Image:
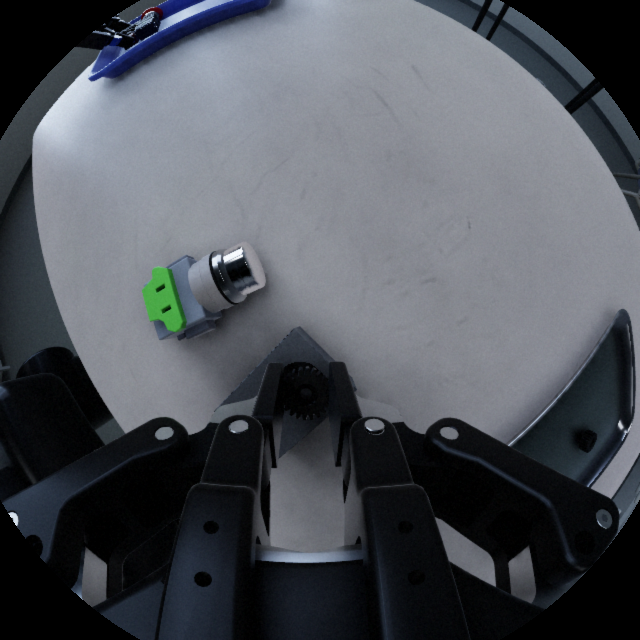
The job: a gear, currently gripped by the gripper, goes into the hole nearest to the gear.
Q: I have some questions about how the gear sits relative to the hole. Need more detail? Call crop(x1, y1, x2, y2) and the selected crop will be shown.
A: crop(240, 330, 360, 450)
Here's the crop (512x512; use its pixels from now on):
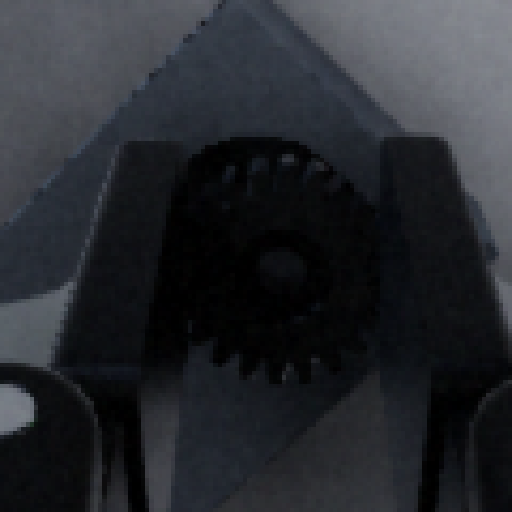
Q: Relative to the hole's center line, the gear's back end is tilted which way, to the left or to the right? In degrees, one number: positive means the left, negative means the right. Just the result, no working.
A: -2
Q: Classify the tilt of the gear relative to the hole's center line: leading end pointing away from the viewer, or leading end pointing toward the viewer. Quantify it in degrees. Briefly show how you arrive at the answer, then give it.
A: If it were straight, the gear would be seen about 18° from end-on
It's seen about 10° from end-on
Its back end leans 18 - 10 = 8° toward the viewer, so its leading end points away from the viewer
Answer: 8° away
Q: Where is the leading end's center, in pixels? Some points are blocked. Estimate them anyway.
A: (281, 256)
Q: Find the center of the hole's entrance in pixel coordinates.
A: (258, 238)
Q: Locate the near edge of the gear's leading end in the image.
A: (314, 159)
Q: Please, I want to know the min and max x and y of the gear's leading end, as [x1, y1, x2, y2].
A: [178, 154, 385, 354]
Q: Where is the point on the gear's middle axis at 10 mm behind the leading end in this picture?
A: (282, 273)
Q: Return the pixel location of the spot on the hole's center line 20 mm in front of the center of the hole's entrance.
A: (235, 297)
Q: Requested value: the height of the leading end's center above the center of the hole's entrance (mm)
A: 5.3
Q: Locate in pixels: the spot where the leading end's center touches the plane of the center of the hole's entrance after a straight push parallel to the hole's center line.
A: (286, 242)
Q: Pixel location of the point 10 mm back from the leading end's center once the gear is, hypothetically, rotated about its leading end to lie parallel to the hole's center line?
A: (273, 285)
